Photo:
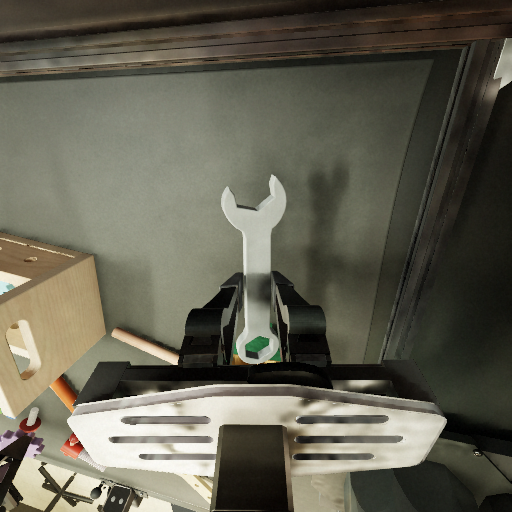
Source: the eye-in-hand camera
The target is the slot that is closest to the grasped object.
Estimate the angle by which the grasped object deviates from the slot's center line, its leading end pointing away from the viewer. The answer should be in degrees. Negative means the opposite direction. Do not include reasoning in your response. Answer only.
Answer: 2
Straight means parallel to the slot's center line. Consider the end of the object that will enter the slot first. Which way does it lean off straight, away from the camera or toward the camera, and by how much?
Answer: Away from the camera, 2°
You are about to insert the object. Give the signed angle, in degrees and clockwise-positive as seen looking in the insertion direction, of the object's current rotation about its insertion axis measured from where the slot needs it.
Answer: -28°
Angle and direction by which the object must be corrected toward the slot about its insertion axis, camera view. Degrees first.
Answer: 28° clockwise
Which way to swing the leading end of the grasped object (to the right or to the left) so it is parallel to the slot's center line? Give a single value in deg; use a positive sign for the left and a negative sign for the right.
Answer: -1
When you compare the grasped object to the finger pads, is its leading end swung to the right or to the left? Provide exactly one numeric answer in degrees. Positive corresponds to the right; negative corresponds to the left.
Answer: 0
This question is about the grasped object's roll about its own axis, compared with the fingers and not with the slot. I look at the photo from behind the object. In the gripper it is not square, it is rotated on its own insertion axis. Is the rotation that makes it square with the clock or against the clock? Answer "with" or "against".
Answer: with
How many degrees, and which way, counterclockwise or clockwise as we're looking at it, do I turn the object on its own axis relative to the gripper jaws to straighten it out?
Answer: 15 degrees clockwise
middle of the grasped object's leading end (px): [258, 360]
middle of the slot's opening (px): [253, 363]
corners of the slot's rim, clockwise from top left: [234, 354], [276, 361], [274, 371], [230, 364]
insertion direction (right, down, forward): [0.03, 0.91, 0.42]
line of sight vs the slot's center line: 44 degrees
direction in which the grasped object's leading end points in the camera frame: [0.01, 0.90, 0.44]
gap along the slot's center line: 4 mm
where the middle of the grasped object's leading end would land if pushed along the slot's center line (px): [258, 363]
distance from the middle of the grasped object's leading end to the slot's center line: 5 mm
